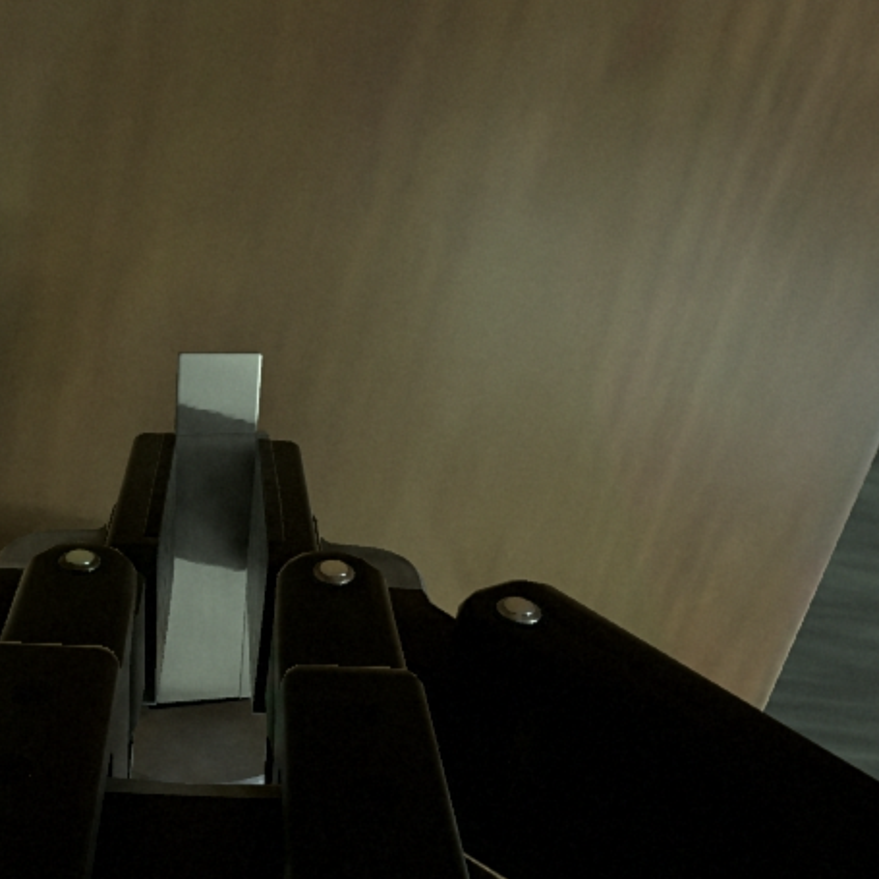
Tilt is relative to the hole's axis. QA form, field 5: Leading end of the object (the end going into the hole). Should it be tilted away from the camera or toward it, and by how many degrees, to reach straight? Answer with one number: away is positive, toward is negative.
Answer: 3.1°

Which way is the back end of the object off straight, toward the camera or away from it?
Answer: Away from the camera, by 3.1°.

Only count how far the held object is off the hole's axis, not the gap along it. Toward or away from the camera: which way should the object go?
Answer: Away from the camera

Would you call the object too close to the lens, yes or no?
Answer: Yes

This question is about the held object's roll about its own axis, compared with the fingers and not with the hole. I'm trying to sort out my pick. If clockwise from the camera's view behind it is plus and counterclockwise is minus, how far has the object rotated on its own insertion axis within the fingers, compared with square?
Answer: -13.0°

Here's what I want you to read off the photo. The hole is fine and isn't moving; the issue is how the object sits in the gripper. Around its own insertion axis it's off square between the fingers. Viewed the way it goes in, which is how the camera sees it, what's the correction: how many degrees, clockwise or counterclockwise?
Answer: 13.0 degrees clockwise

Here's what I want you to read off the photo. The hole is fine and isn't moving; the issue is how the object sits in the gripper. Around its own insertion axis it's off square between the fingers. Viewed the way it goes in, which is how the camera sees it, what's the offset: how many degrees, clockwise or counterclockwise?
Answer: 13.0 degrees counterclockwise
